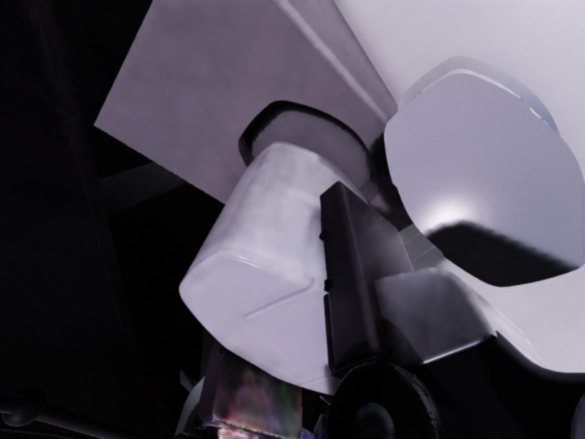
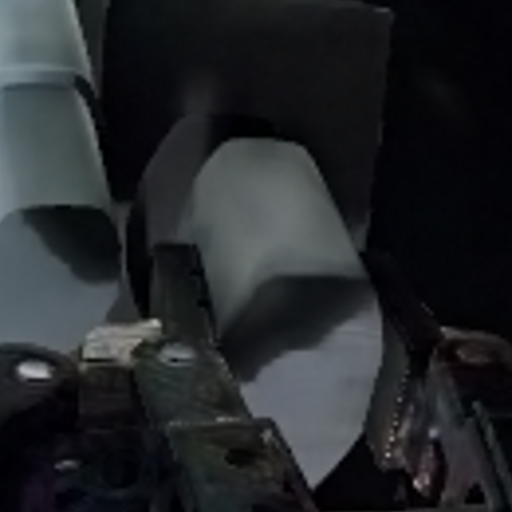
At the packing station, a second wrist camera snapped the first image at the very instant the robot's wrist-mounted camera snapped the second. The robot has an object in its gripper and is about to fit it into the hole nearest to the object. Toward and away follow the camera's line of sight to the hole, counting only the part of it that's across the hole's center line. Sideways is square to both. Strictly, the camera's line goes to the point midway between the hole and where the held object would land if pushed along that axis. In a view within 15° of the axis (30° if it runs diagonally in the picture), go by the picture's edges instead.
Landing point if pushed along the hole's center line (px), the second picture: (235,228)
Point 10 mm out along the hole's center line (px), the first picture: (316,188)
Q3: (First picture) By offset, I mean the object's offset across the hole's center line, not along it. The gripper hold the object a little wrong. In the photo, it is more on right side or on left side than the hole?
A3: Left side
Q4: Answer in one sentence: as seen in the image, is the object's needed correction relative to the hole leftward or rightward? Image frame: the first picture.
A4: Its needed correction is rightward.
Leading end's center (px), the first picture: (312,206)
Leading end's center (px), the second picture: (245,248)
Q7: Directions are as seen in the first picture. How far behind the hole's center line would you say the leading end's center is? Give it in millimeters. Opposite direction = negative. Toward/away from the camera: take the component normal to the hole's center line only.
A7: +4.3
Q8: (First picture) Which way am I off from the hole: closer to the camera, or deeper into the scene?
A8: Deeper into the scene.
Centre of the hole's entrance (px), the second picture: (214,238)
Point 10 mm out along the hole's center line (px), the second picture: (221,253)
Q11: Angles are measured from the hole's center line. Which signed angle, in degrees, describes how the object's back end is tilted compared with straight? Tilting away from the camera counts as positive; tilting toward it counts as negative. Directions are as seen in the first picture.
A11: -9°
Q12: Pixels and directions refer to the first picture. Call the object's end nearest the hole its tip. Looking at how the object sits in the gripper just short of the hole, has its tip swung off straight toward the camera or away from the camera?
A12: Its tip has swung 9° away from the camera.
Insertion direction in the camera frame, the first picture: [-0.03, -0.68, 0.73]
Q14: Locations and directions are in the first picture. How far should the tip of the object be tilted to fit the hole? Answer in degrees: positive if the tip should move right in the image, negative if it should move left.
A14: -9°
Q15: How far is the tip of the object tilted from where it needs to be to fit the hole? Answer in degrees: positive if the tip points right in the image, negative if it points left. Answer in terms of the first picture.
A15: +9°
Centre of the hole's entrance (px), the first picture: (313,171)
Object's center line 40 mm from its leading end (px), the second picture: (282,376)
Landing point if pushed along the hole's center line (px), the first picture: (309,182)
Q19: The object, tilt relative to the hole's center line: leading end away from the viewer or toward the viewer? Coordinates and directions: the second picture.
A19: Toward
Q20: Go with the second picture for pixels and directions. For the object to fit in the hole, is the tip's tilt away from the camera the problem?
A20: No
